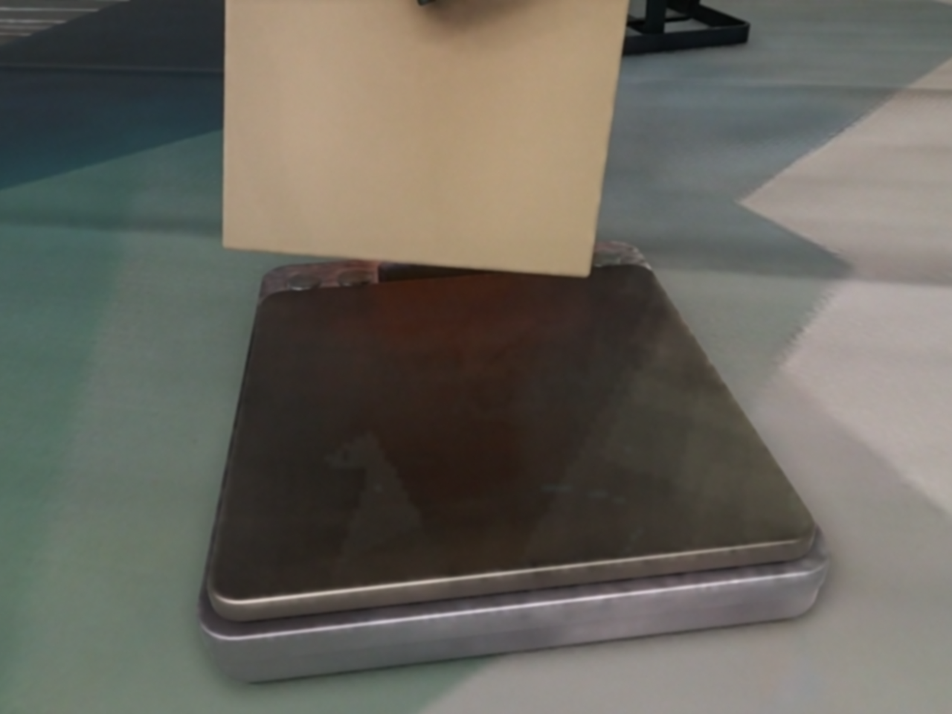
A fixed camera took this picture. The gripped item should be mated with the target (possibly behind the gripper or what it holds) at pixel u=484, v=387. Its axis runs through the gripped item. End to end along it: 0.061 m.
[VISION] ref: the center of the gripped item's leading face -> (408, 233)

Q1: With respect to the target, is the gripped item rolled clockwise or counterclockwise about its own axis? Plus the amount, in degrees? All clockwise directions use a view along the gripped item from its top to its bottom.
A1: Clockwise, 2°
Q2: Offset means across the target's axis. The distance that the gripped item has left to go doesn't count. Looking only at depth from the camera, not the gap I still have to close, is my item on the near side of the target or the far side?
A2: It's on the far side.
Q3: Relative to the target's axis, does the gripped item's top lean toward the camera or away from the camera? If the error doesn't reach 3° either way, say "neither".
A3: Away
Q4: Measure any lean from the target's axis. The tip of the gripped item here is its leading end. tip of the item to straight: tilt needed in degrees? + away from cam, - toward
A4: +16°
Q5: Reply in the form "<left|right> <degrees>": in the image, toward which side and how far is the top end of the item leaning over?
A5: right 8
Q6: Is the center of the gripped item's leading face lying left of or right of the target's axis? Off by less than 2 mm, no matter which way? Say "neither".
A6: Left
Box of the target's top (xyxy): [197, 258, 832, 610]
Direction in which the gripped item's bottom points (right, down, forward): [-0.10, 0.95, 0.30]
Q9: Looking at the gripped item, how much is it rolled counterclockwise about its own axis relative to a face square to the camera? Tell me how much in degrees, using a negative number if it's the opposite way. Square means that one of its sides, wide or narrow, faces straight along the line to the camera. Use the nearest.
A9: +2
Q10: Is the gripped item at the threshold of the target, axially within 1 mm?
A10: No
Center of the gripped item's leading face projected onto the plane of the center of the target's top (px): (418, 362)
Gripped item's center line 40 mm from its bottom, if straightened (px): (391, 18)
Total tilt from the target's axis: 17°
